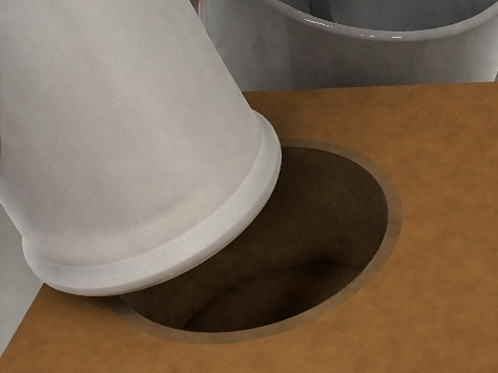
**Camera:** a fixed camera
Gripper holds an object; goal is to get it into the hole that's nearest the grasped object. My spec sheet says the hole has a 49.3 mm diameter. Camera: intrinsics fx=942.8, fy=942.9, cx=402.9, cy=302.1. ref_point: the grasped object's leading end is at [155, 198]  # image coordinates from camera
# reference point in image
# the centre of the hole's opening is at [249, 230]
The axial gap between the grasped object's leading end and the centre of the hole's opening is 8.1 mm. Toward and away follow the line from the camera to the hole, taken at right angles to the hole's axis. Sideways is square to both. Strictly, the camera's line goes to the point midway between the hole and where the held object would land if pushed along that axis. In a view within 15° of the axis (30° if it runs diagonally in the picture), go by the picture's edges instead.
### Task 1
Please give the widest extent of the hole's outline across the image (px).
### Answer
285
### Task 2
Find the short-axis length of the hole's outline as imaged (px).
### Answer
174
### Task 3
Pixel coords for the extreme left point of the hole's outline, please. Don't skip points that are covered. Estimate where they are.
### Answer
[111, 276]
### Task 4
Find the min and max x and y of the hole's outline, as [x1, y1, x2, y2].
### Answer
[111, 146, 387, 332]
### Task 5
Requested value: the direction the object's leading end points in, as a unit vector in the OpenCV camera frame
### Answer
[0.28, 0.67, 0.69]
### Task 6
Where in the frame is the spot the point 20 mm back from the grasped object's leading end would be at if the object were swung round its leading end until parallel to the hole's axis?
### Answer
[115, 98]
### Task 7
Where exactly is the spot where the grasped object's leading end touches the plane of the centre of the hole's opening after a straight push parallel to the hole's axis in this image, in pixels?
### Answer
[170, 233]
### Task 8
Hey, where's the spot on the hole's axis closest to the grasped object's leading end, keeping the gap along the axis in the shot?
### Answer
[237, 193]
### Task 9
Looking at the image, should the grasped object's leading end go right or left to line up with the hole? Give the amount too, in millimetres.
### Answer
13 mm right
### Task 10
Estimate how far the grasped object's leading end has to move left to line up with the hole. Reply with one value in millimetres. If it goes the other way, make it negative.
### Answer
-13
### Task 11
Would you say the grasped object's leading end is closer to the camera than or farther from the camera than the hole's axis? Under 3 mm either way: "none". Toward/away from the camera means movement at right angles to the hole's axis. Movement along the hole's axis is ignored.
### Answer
farther
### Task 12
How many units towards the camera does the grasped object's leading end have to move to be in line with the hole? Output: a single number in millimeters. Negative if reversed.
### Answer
6
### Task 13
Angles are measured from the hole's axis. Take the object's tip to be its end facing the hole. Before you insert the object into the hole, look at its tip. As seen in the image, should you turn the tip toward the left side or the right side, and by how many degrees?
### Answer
The left side, 8 degrees
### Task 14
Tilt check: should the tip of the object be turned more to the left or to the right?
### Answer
left
